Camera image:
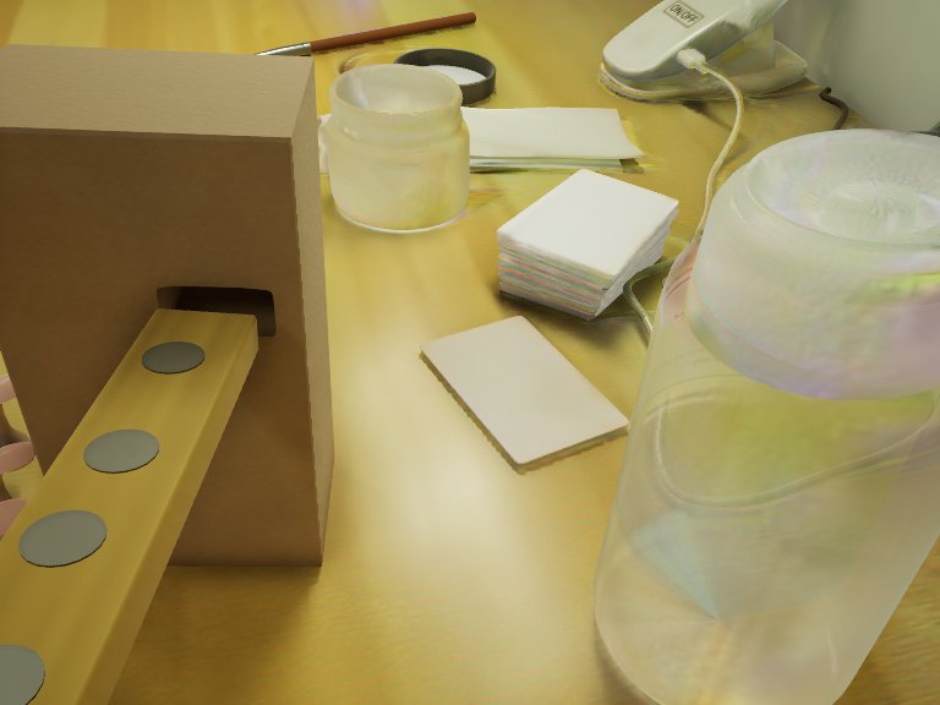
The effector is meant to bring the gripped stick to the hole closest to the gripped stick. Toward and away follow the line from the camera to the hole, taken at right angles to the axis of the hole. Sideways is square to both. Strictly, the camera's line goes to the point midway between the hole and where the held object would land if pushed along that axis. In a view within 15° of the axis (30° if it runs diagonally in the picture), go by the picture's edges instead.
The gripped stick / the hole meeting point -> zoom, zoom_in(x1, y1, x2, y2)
zoom_in(0, 235, 470, 705)
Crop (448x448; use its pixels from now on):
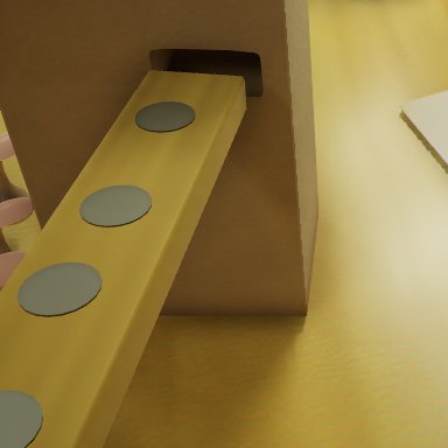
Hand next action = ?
Tilt the gripped stick's back end 6 degrees right and 6 degrees away from the camera, pivoting on its leading end. Then guide it straight in.
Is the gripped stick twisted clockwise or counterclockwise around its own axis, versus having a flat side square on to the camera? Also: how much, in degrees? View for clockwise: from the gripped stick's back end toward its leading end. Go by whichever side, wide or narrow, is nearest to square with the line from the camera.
28 degrees counterclockwise
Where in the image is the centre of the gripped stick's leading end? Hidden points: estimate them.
[198, 89]
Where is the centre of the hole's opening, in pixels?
[207, 73]
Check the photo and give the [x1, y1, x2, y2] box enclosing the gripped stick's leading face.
[148, 68, 247, 110]
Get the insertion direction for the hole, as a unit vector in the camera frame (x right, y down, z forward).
[-0.04, -0.62, 0.78]
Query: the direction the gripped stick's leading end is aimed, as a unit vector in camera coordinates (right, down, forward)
[0.01, -0.50, 0.86]
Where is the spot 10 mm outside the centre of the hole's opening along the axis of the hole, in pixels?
[197, 104]
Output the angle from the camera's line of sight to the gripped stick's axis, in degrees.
33
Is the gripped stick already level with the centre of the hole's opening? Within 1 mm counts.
No
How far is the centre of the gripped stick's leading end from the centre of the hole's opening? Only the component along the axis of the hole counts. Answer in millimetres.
5.9 mm
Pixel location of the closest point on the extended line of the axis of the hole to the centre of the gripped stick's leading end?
[201, 91]
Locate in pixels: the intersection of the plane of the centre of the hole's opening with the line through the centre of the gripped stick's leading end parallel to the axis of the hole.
[204, 71]
